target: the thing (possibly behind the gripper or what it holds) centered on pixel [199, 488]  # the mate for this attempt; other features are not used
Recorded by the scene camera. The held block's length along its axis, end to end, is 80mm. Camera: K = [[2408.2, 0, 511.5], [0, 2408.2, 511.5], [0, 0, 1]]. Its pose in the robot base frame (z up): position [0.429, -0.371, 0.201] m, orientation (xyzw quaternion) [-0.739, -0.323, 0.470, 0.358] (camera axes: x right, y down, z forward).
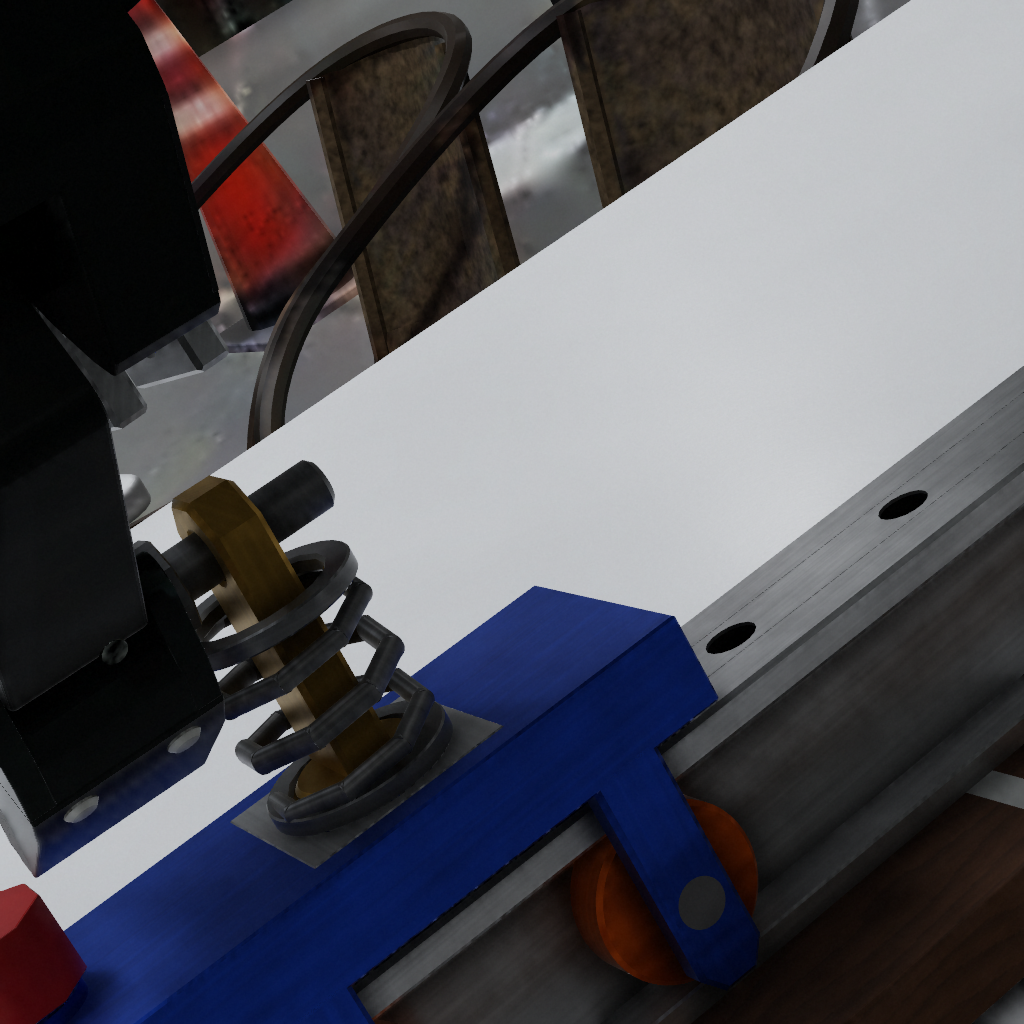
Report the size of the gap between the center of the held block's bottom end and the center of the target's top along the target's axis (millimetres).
14.8 mm

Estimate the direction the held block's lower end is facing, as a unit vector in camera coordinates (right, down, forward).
[0.51, 0.83, 0.23]

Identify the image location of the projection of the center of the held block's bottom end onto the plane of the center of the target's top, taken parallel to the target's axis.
[198, 490]

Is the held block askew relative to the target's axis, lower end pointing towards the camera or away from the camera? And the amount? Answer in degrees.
Towards, 5°

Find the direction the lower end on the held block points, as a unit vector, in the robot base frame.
[0.08, 0.03, -1.00]

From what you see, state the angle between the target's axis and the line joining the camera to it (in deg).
77°

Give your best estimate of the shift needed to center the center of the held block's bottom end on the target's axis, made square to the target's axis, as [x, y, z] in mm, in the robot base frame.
[-0.3, 0.2, 0.0]

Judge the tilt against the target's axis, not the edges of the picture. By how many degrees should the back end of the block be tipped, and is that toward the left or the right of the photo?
2°, toward the right.

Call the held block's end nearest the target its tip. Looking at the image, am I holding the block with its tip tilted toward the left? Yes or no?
No

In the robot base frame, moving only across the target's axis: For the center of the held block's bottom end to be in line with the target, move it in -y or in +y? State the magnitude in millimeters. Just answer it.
+y, 0.2 mm

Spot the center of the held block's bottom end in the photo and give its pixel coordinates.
[144, 400]

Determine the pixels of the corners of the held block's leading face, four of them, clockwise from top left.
[59, 445], [167, 371], [233, 352], [119, 431]

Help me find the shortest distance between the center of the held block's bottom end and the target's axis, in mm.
0.4 mm
